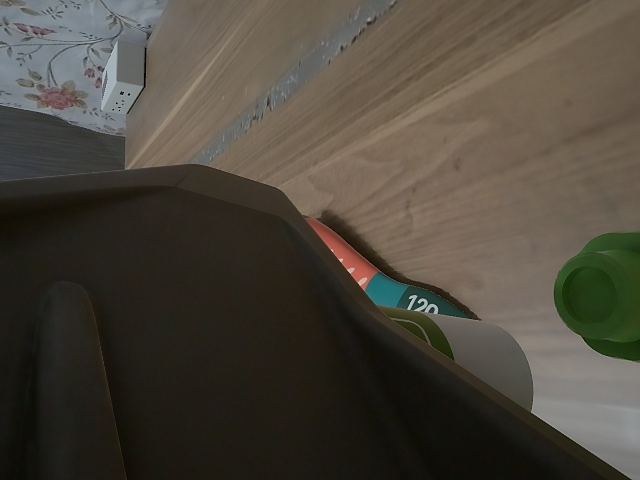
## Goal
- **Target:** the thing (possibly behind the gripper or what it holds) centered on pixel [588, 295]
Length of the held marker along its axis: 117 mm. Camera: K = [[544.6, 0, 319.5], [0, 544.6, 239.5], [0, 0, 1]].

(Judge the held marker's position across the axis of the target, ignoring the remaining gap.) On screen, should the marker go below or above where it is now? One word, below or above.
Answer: above

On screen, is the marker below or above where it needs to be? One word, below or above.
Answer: below

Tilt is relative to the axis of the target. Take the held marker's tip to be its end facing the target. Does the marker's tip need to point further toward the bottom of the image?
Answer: No

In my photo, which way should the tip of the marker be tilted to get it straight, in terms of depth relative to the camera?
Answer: Toward the camera

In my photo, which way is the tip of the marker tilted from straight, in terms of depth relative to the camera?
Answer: Away from the camera

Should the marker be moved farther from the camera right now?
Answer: No

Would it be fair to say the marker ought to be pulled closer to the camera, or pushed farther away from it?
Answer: pulled

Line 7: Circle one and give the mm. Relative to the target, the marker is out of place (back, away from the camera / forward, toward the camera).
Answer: Back, away from the camera, 14.4 mm
